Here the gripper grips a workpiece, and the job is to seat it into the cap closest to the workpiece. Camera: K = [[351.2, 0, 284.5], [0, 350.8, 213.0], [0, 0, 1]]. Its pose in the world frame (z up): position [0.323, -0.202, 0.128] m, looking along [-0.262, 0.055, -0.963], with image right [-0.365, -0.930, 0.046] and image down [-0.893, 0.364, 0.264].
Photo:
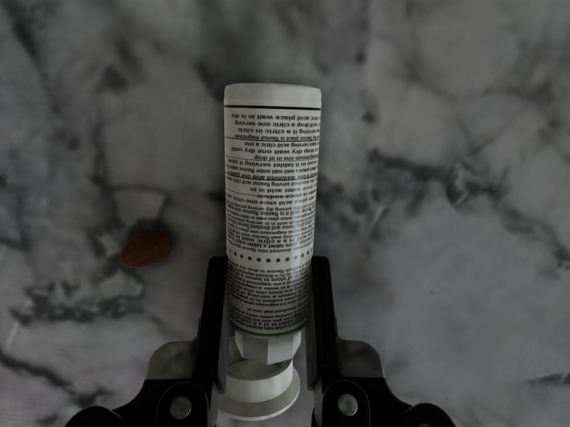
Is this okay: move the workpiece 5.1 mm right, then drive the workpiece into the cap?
Not yet. That move goes the wrong way. Swing the workpiece's tail end 3.2 degrees farther from the camera, pivoting on its leading end. Shift the workpiece 5.1 mm left. Then guide it straight in.

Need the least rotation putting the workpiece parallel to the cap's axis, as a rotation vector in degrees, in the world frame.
[1, 3, 0]

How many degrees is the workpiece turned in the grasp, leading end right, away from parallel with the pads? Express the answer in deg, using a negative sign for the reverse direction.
0.7

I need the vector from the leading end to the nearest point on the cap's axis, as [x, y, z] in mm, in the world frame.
[2.0, 4.7, -0.2]

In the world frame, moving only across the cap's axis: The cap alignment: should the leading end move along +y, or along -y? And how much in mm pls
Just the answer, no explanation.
+y, 4.7 mm

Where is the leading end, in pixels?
(268, 342)

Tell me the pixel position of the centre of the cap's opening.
(253, 353)

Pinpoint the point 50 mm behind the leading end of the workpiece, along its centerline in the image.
(270, 211)

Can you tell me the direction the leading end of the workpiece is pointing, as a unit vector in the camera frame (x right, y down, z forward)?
[-0.03, 0.96, 0.28]

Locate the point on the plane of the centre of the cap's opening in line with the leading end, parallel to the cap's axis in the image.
(267, 354)
